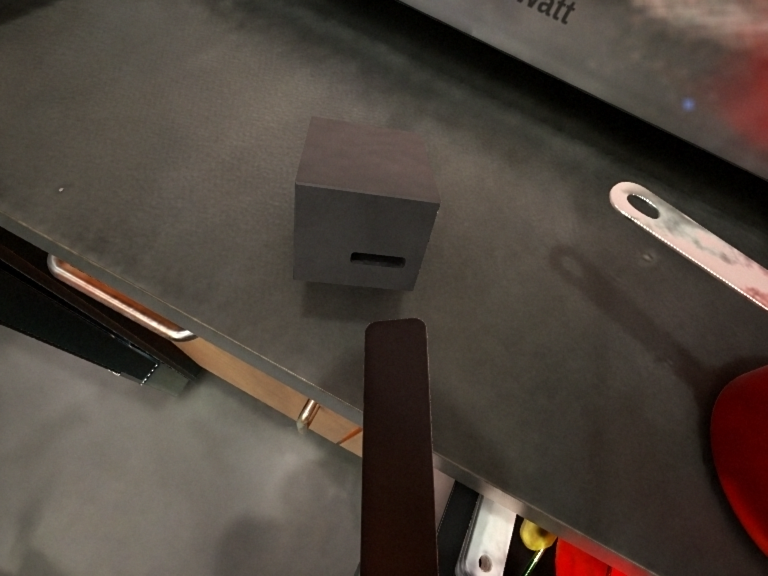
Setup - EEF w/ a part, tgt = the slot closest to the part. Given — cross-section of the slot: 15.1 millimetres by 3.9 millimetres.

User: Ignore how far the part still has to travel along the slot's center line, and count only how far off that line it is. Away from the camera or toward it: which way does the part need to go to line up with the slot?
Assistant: away
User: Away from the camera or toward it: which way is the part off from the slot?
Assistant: toward
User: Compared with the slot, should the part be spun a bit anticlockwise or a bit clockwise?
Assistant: clockwise
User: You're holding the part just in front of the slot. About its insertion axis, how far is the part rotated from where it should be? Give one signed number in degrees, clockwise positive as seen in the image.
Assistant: -18°
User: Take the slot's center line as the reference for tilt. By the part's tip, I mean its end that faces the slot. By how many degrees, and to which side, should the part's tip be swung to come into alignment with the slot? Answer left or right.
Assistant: 3 degrees, left
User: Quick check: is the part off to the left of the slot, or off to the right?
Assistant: It's off to the right.
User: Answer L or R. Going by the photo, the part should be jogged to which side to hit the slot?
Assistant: L
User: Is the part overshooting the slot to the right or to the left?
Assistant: right
